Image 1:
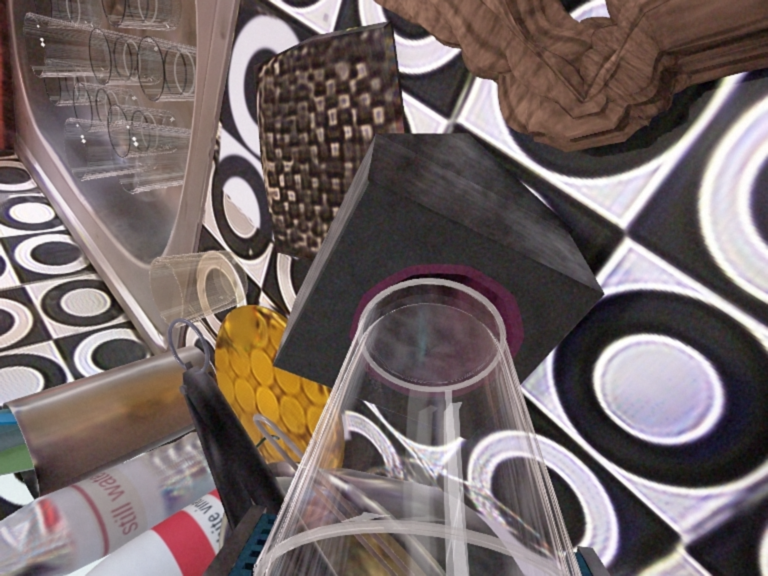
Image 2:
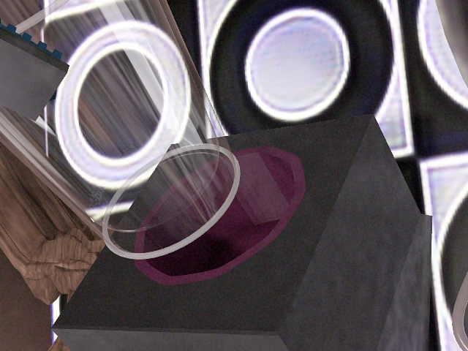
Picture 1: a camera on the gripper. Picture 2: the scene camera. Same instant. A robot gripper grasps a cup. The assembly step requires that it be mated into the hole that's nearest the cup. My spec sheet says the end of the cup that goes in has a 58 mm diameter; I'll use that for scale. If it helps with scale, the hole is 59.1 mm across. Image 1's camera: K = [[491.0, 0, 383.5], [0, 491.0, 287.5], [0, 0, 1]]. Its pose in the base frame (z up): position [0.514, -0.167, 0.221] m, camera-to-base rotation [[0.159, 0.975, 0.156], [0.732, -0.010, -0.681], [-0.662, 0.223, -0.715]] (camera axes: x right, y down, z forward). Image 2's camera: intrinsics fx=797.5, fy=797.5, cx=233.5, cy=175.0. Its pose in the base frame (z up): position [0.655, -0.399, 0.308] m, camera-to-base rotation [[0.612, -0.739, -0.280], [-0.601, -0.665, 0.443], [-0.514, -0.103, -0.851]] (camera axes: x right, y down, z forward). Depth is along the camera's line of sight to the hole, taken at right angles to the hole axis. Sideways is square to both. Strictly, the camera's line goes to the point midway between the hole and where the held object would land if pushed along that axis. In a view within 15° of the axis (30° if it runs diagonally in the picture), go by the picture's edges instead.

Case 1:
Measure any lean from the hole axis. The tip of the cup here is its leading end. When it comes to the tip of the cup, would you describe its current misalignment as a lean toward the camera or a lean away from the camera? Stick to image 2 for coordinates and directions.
Away

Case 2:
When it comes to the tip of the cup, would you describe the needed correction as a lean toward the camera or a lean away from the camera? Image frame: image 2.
Toward
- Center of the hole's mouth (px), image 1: x=436, y=337
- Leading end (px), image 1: x=430, y=337
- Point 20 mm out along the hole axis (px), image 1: x=438, y=373
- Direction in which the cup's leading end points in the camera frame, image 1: [0.11, -0.58, 0.81]
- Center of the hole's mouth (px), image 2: x=217, y=210
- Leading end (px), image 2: x=171, y=200
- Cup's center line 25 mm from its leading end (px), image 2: x=133, y=146
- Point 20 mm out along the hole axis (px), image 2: x=188, y=168
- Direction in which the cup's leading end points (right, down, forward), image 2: [0.43, 0.70, 0.58]
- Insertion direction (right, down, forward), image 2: [0.45, 0.73, 0.51]
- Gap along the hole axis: 13.2 mm
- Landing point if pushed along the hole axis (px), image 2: x=190, y=227
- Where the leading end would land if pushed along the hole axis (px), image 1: x=429, y=315

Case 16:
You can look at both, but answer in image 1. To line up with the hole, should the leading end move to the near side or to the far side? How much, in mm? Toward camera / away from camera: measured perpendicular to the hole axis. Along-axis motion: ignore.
Far side, 10.7 mm

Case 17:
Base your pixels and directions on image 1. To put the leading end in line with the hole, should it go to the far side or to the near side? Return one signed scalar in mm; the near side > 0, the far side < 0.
-10.7
